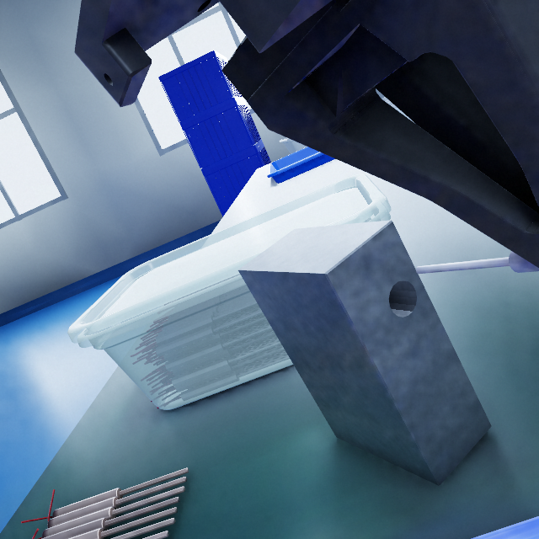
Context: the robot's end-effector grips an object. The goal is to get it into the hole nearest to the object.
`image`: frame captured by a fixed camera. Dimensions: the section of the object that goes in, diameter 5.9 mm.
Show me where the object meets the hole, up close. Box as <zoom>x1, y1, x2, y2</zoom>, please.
<zoom>310, 190, 510, 390</zoom>
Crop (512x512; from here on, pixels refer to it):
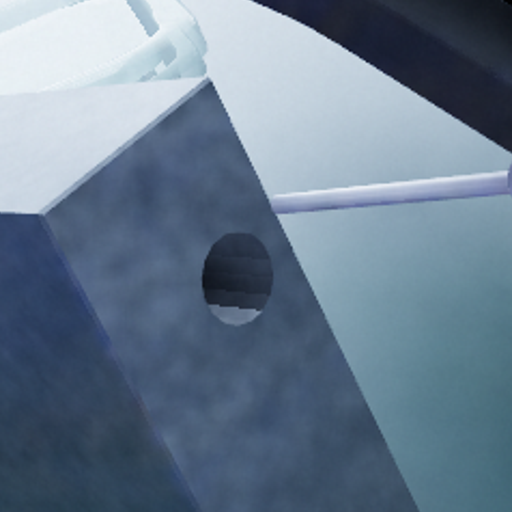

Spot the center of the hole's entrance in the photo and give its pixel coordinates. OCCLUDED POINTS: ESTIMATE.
[238, 278]

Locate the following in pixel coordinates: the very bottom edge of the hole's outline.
[235, 325]

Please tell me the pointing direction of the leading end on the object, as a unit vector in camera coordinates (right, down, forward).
[-0.43, 0.06, 0.90]

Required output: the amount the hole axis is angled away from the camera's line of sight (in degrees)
42°

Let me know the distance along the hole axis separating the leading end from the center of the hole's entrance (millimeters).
9 mm

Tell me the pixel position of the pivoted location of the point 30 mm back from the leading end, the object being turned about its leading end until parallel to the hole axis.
[487, 210]

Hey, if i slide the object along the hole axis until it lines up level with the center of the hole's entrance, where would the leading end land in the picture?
[227, 203]

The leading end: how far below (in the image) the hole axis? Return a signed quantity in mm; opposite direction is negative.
-9

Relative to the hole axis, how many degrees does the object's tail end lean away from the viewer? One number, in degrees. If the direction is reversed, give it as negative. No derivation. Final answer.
-3

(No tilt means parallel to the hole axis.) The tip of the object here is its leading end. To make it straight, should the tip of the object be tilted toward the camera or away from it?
The tip should be tilted 3° toward the camera.

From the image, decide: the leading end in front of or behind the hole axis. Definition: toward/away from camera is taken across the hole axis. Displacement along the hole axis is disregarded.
In front

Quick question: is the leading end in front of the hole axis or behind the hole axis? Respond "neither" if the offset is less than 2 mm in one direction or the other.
In front

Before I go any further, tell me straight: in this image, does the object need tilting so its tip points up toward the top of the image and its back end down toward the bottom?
Yes

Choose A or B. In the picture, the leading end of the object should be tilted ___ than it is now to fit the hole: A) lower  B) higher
B

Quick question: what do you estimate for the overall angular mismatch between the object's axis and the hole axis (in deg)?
5°
